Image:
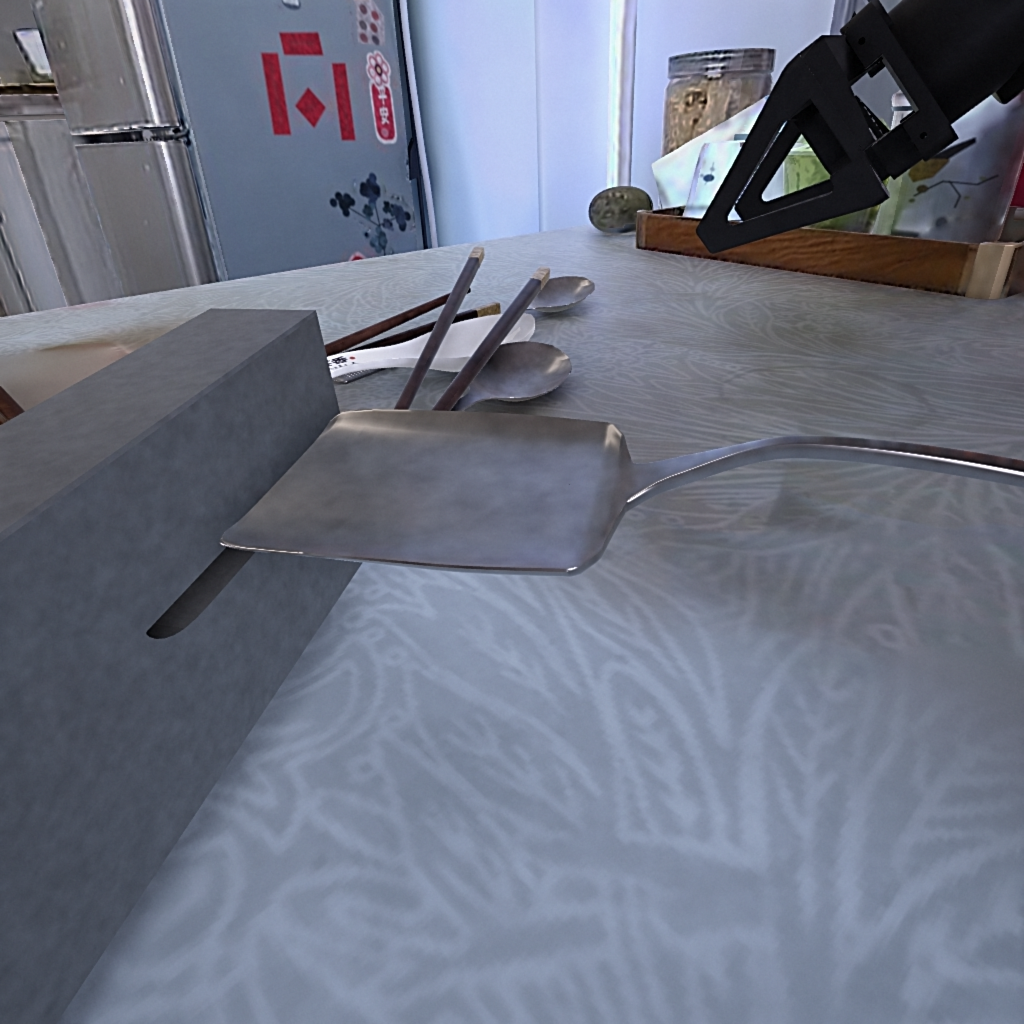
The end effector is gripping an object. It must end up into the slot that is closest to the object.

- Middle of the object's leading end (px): (284, 473)
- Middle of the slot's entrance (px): (235, 556)
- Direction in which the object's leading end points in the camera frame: [-0.97, -0.06, 0.23]
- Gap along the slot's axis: 13.0 mm
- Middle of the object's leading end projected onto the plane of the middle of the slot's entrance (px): (210, 467)
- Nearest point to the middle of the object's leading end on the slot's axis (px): (305, 564)
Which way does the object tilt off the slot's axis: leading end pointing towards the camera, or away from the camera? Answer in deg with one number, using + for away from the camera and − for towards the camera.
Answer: -0.3
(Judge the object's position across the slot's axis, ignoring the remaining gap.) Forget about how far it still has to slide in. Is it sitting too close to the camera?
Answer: Yes
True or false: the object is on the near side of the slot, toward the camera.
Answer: True
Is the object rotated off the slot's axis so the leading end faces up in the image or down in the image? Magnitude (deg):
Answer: 1.3° down
